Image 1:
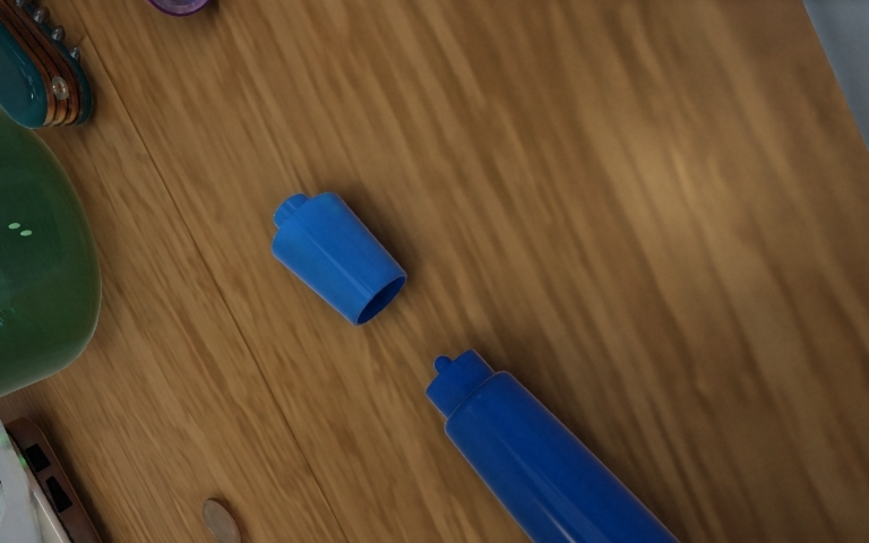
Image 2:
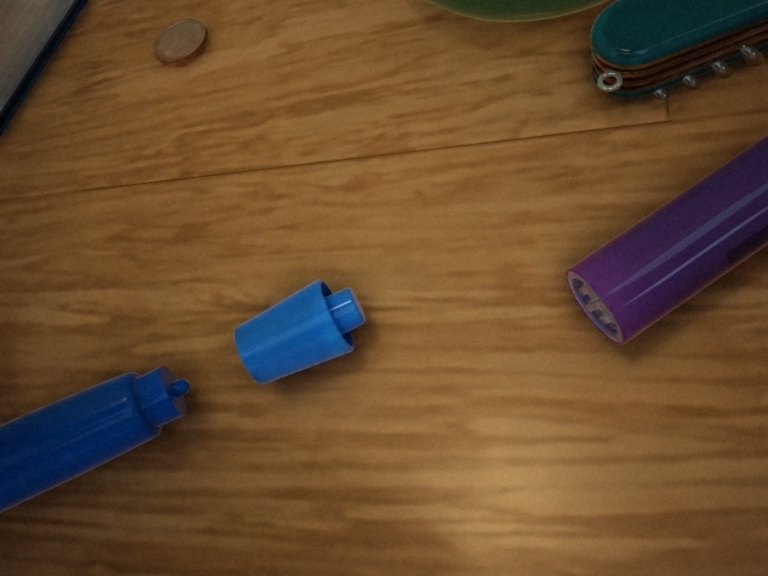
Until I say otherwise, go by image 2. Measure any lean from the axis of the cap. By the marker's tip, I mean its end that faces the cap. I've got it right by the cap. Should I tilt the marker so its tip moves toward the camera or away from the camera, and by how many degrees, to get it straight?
Tip toward the camera, 8°

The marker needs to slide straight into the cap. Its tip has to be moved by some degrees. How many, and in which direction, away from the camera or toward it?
8 degrees, toward the camera.

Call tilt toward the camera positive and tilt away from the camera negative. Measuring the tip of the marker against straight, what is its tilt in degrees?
-8°
